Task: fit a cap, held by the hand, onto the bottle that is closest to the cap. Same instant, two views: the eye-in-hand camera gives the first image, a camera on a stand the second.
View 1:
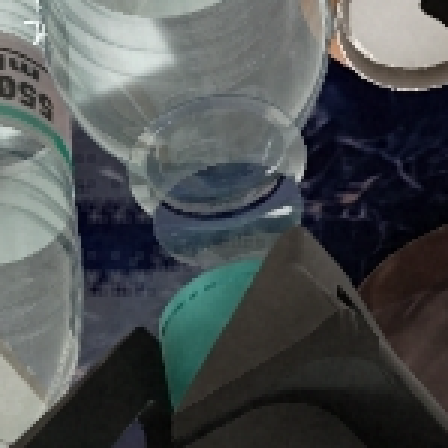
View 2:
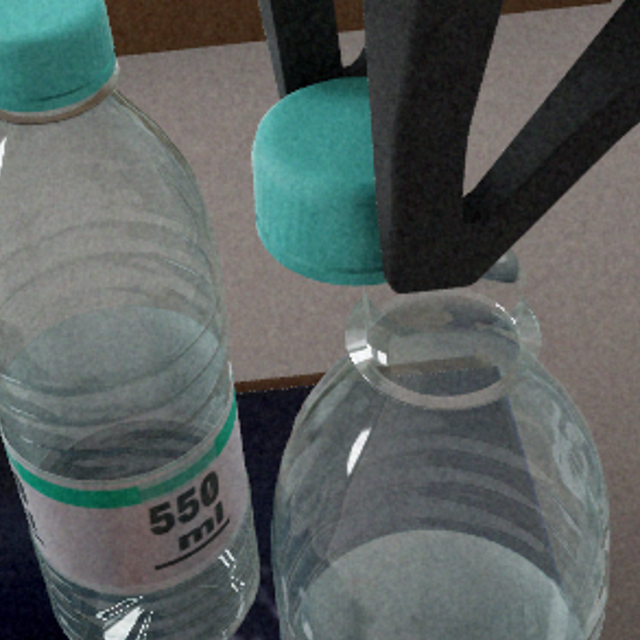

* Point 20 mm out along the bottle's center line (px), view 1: [236, 252]
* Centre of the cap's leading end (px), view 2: [358, 217]
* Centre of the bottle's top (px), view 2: [442, 331]
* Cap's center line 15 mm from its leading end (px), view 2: [356, 138]
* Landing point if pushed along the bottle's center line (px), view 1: [227, 219]
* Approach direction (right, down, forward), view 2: [0.08, 0.75, 0.66]
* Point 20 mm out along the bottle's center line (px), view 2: [444, 239]
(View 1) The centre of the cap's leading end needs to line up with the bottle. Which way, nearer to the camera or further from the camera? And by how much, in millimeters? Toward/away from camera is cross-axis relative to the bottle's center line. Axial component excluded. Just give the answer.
Nearer, 13.2 mm
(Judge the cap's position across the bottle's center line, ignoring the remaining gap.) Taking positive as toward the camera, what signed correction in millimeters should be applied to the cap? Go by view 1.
+13.2 mm
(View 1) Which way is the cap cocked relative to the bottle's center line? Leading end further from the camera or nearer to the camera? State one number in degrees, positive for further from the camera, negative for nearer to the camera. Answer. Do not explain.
0.7
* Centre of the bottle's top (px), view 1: [218, 169]
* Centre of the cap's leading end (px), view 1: [249, 320]
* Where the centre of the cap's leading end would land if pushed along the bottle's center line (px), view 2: [362, 329]
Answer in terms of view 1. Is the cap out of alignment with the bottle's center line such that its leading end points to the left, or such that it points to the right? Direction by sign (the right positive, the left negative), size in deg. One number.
-0.4
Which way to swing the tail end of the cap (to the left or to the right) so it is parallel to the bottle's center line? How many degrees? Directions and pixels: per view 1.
Left, 0.4°
